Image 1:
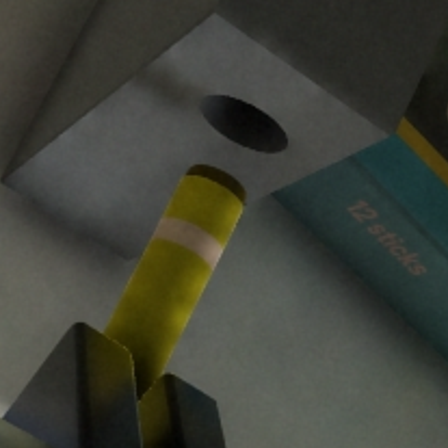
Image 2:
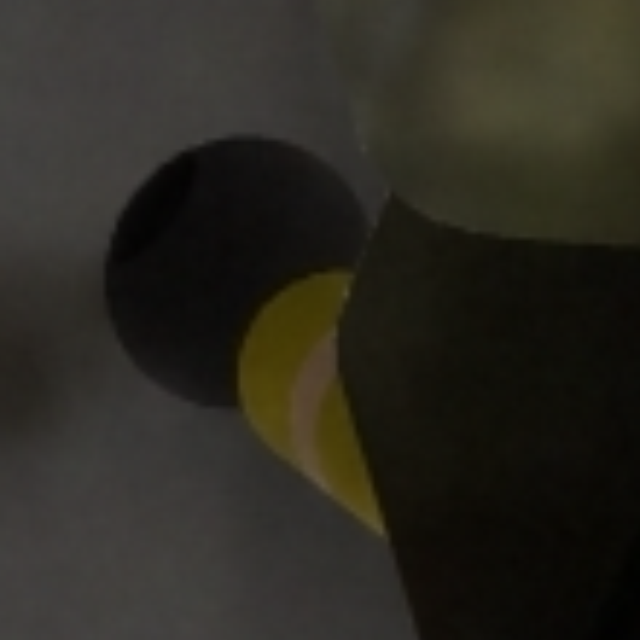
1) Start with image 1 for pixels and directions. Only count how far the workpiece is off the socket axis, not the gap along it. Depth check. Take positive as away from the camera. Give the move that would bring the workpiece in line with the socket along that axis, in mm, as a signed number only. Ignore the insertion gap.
-1.8
